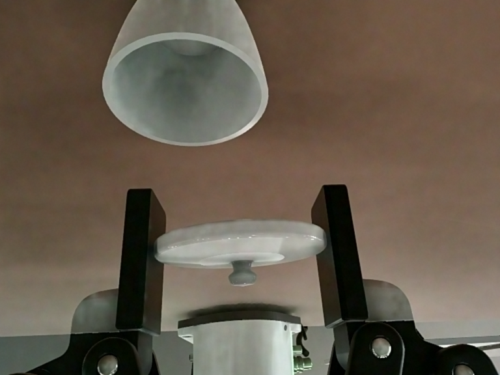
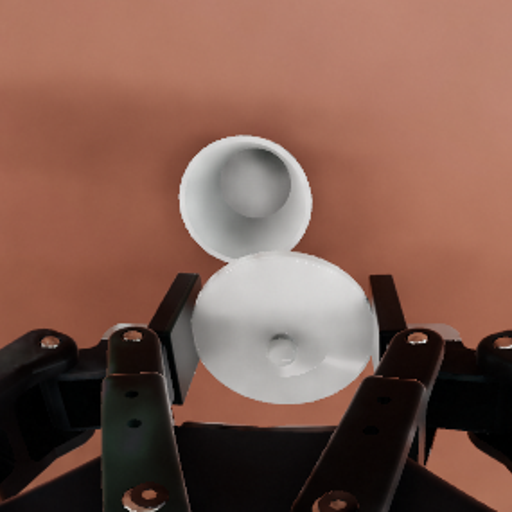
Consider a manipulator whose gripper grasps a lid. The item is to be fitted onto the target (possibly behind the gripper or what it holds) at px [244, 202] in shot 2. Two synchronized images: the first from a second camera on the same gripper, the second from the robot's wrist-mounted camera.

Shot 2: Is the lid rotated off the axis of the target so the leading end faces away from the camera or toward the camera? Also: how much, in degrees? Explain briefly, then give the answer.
If it were straight, the lid would be seen about 26° from end-on
It's seen about 34° from end-on
Its back end leans 34 - 26 = 8° away from the camera, so its leading end points toward the camera
=> Toward, 8°

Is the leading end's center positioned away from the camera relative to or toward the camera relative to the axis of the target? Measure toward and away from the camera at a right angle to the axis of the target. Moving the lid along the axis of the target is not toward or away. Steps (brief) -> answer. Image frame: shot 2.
Shot 2: leading end at [283, 329], target at [244, 202]
Shot 1: leading end at [240, 240], target at [188, 100]
Let g be the gap along the axis, d the offset away from shot 2's camera, and s the offset to the right in shot 2
s ≈ 21.6 mm
In shot 2 it looks 26.5 mm out along the axis: 0.26 g + 0.94 d - 0.22 s = 26.5
In shot 1 it looks 40.7 mm out along the axis: 0.75 g + 0.65 d + 0.12 s = 40.7
Solving: g = 28.9 mm, d = 25.2 mm
=> Away

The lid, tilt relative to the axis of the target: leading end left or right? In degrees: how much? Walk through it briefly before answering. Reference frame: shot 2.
Leading end at [283, 329]
10 mm back along its center line: [282, 349]
If it were straight, that would be at [281, 345]
The difference has a component of 2.1 px right
At about 3.79 px/mm, that's 2.1 / 3.79 = 0.6 mm
Its back end leans asin(0.6 / 10) = 3° that way, so its leading end points left
=> Left, 3°
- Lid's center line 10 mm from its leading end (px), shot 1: [242, 273]
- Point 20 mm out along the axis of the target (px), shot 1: [186, 163]
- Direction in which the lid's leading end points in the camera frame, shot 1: [-0.07, -0.94, 0.34]
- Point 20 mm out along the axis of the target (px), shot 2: [235, 218]
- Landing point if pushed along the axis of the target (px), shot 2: [288, 291]
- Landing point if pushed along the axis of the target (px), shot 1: [236, 160]

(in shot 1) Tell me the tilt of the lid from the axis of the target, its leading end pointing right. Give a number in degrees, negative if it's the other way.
-1

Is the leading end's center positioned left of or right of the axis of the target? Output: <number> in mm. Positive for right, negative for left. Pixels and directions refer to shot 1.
+14.0

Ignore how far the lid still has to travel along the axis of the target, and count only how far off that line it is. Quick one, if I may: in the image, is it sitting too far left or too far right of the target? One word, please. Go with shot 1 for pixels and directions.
right
